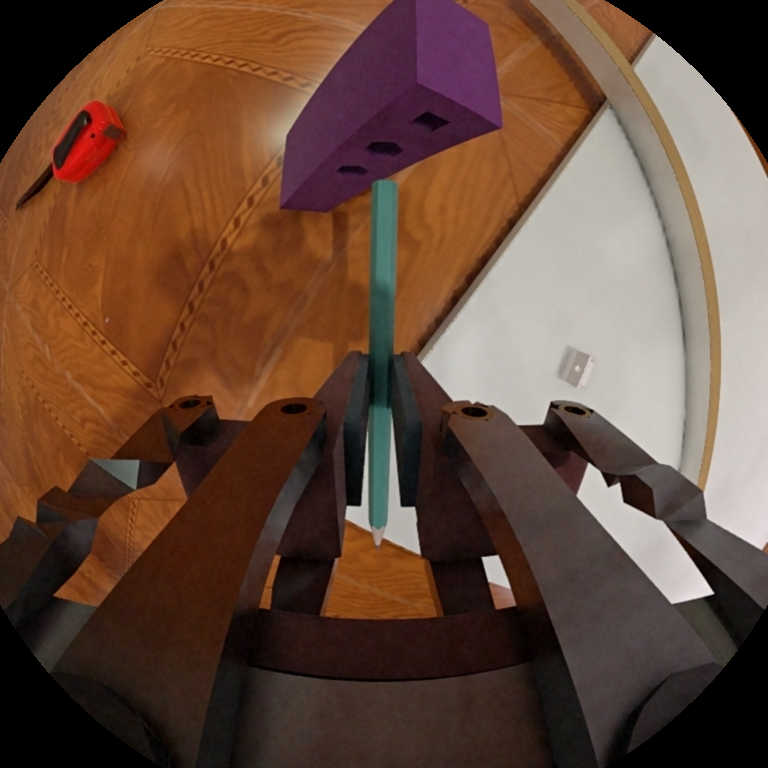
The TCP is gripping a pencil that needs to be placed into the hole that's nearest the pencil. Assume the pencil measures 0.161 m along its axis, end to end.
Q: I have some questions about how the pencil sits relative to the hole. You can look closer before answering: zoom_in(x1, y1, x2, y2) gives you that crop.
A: zoom_in(300, 120, 470, 290)
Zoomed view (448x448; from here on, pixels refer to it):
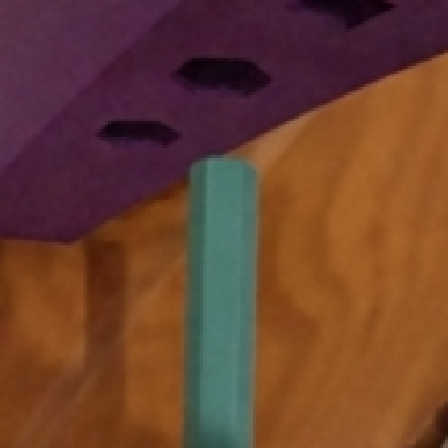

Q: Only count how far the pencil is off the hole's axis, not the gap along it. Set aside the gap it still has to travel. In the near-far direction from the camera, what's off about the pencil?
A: It's too far from the camera.

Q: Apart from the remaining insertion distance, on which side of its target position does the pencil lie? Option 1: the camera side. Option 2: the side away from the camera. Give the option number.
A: 2

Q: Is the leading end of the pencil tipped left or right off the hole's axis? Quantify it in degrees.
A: 0.6 deg left

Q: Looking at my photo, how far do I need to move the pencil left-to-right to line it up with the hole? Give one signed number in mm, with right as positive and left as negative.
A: -0.8 mm

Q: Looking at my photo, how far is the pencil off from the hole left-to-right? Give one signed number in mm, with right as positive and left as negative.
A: +0.8 mm
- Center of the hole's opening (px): [220, 77]
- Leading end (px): [224, 165]
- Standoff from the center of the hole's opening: 12.5 mm
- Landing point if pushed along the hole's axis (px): [227, 84]
